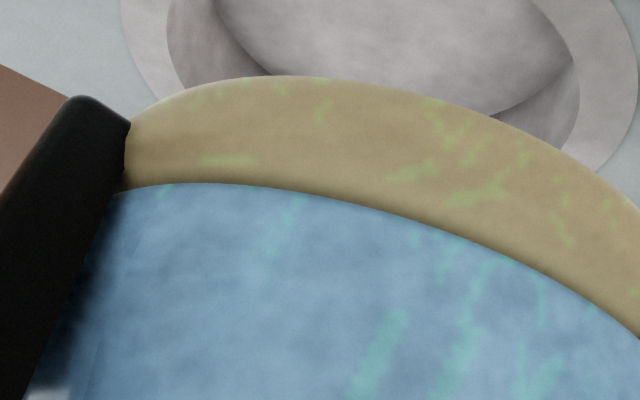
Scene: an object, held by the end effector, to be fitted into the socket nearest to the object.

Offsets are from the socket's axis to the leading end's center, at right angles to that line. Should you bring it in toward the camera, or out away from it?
Out away from it
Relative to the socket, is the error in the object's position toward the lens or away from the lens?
Toward the lens
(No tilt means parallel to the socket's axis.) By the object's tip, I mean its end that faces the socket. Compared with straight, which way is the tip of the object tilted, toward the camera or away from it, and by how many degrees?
Away from the camera, 5.0°
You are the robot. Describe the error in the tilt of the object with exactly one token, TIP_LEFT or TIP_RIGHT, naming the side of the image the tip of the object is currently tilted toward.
TIP_RIGHT
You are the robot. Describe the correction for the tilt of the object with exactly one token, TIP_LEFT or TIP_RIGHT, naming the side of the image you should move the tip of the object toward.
TIP_LEFT
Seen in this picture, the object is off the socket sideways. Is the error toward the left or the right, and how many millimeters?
Toward the right, 7.2 mm
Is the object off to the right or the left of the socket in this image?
The right
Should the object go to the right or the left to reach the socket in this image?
The left
